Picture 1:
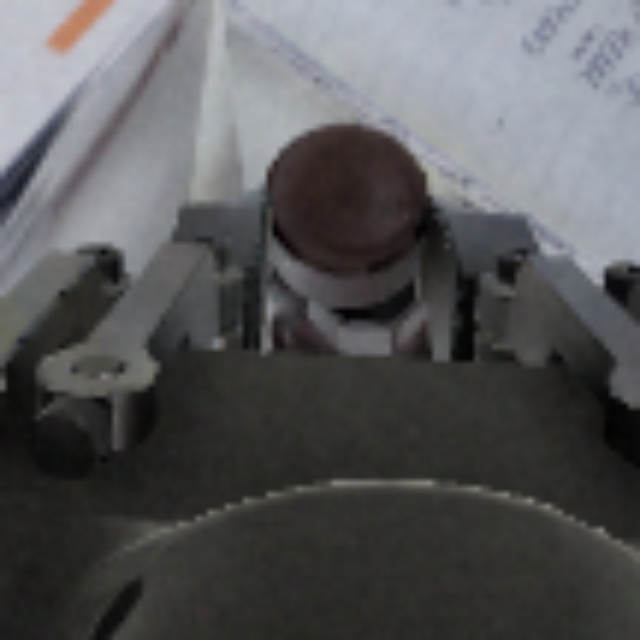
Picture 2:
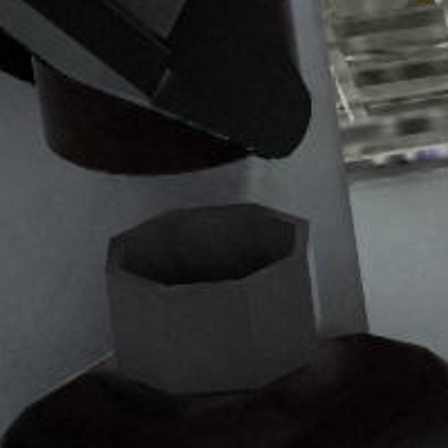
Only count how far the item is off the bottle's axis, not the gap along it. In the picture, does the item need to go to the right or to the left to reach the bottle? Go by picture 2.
It needs to go to the right.
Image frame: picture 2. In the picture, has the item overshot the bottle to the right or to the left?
It has overshot to the left.
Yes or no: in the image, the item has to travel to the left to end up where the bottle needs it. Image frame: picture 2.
No
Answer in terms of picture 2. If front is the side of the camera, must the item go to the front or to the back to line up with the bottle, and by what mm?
To the front, 5 mm.
